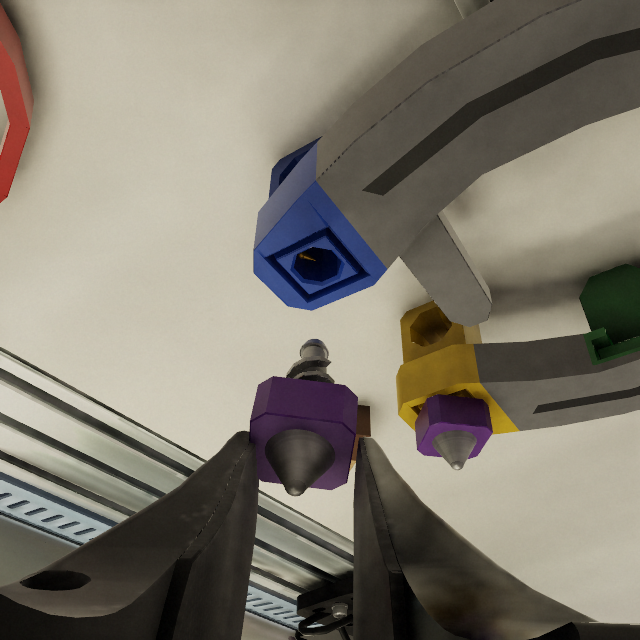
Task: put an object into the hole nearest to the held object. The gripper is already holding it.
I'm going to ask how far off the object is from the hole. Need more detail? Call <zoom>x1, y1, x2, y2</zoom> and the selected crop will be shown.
<zoom>160, 140, 460, 440</zoom>
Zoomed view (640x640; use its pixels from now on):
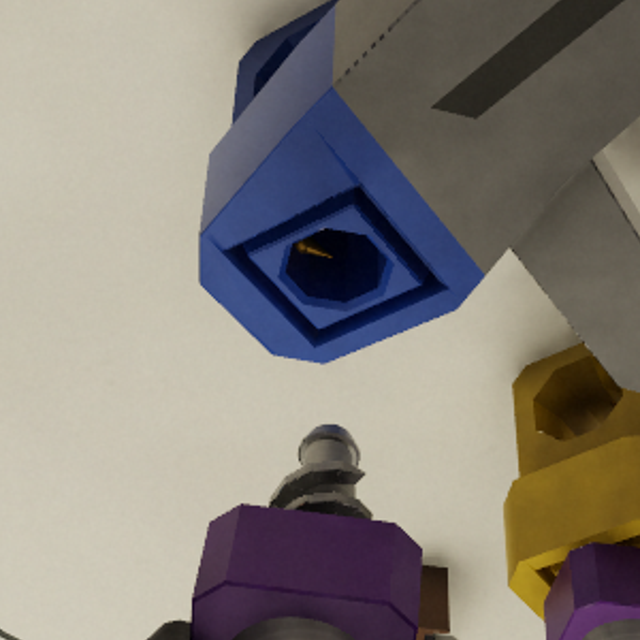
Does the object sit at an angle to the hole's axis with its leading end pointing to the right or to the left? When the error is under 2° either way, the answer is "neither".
right
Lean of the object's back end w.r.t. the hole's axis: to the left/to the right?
left
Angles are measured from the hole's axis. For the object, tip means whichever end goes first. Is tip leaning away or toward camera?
away
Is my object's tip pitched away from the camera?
Yes.
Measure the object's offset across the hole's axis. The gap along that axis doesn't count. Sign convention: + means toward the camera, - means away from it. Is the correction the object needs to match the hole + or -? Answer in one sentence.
The correction is +.
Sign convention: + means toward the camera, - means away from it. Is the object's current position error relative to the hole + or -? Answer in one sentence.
The error is -.
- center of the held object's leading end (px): [331, 440]
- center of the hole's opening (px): [335, 270]
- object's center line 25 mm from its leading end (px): [308, 599]
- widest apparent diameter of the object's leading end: 55 px
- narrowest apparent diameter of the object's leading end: 42 px
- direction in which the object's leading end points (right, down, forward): [0.08, -0.61, 0.79]
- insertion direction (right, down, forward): [0.02, -0.75, 0.66]
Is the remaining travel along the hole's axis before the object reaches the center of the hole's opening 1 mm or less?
no
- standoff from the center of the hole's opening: 24 mm
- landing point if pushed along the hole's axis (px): [336, 288]
